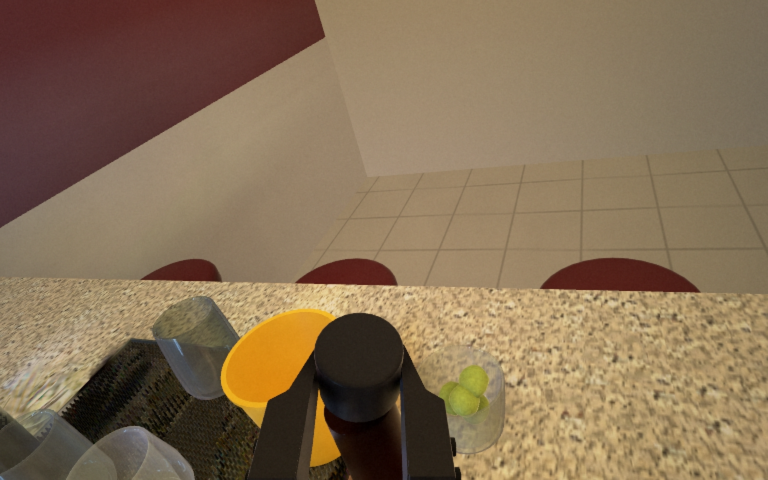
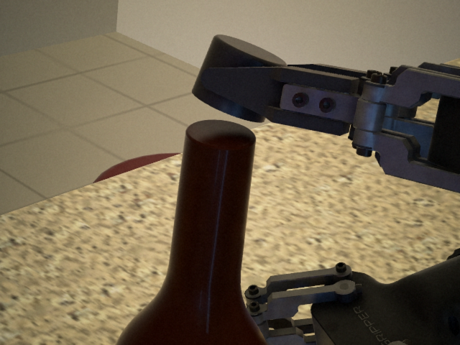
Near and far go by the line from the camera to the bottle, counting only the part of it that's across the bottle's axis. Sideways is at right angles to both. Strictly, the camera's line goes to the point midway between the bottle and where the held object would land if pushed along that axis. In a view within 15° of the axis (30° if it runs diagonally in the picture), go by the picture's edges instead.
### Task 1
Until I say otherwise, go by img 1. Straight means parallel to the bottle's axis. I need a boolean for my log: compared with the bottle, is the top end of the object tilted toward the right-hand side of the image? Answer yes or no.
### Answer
yes
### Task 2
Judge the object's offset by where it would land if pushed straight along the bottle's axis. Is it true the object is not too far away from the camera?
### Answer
Yes
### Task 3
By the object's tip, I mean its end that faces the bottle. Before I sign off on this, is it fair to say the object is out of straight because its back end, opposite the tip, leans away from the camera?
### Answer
No
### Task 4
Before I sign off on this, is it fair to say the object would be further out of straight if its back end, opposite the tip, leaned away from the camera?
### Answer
No
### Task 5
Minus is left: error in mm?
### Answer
4 mm
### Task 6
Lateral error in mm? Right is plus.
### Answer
4 mm
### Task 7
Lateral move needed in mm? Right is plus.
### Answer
-4 mm
